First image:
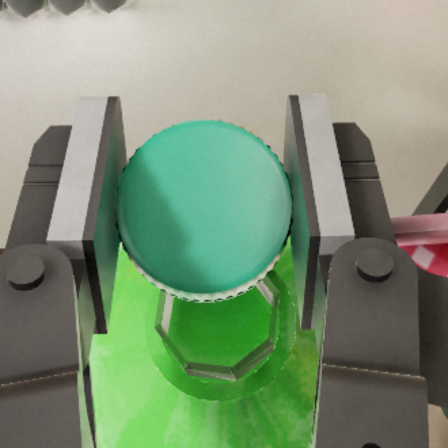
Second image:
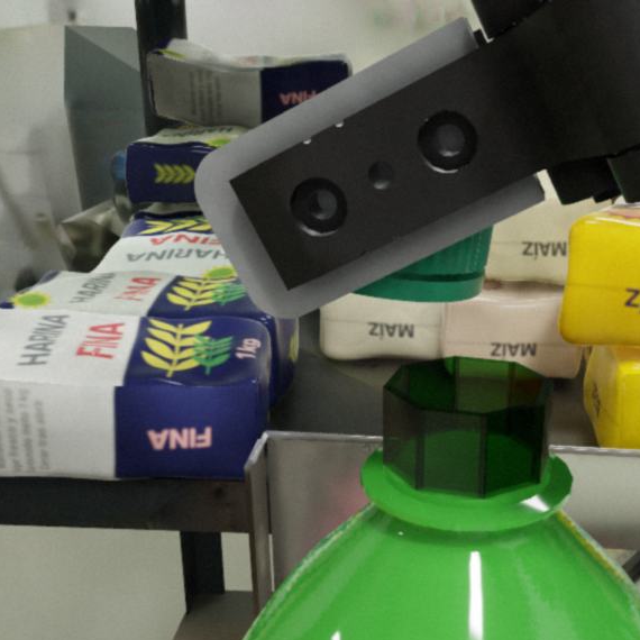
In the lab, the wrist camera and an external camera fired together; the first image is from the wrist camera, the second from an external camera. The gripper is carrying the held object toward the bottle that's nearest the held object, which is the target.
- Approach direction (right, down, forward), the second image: [-0.02, 0.93, 0.37]
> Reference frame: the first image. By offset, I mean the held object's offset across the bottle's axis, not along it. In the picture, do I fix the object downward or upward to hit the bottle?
Fix it downward in the picture.
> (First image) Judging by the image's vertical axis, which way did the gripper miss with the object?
Up
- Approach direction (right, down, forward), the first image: [-0.01, 0.38, 0.93]
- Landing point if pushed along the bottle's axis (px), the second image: [374, 381]
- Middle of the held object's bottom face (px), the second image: [374, 270]
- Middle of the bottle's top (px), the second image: [469, 383]
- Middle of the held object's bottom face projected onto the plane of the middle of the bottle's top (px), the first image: [210, 241]
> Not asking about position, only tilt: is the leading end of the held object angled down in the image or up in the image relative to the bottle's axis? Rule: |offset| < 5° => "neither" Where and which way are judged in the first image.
Up
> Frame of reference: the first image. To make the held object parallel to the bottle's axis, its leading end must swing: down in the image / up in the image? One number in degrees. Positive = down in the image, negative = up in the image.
9
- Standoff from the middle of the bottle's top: 17.2 mm
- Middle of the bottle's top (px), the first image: [217, 309]
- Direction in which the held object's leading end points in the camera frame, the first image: [-0.05, 0.23, 0.97]
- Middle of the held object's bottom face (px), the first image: [205, 217]
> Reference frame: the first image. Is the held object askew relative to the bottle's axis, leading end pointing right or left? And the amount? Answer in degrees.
Left, 2°
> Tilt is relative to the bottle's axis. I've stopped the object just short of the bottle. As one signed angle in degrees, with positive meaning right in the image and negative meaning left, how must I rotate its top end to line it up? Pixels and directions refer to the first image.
-2°
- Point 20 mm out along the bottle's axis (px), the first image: [213, 289]
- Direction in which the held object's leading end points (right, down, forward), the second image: [-0.17, 0.92, 0.35]
